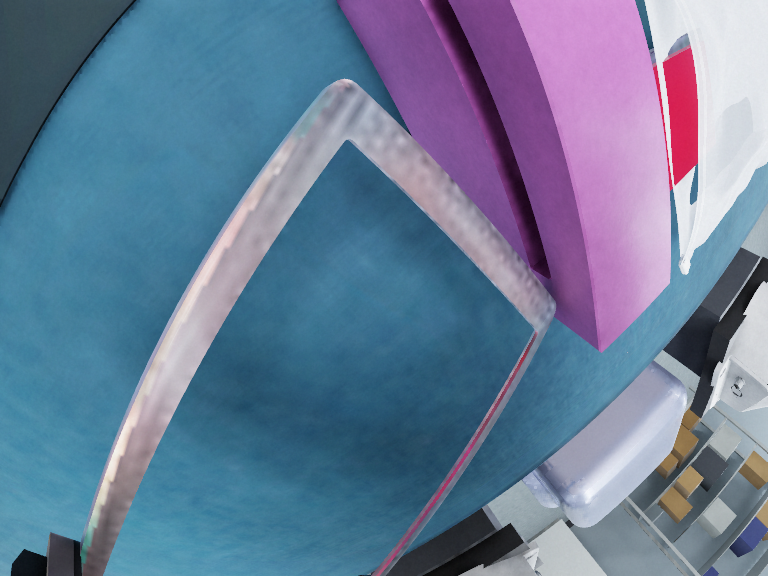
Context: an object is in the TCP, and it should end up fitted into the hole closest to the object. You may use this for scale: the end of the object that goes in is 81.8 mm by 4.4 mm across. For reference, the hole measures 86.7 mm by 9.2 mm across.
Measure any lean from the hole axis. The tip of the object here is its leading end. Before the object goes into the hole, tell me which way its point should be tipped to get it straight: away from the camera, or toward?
Toward
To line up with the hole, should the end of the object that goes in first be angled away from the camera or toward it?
toward
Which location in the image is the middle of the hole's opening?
[492, 128]
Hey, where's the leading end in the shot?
[482, 218]
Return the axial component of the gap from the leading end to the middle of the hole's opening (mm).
13.2
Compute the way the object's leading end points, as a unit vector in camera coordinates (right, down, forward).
[0.51, -0.86, 0.10]
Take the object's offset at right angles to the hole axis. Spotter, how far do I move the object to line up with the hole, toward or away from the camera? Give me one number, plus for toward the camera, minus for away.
+1.5 mm
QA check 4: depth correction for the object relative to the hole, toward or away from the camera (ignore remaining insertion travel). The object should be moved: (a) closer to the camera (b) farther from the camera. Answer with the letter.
a
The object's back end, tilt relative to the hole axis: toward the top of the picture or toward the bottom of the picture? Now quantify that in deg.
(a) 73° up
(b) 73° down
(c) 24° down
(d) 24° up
c
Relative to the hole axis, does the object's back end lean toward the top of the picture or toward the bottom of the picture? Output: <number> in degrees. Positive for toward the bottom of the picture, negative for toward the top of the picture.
24
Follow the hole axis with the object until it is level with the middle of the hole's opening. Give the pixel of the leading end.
[527, 186]
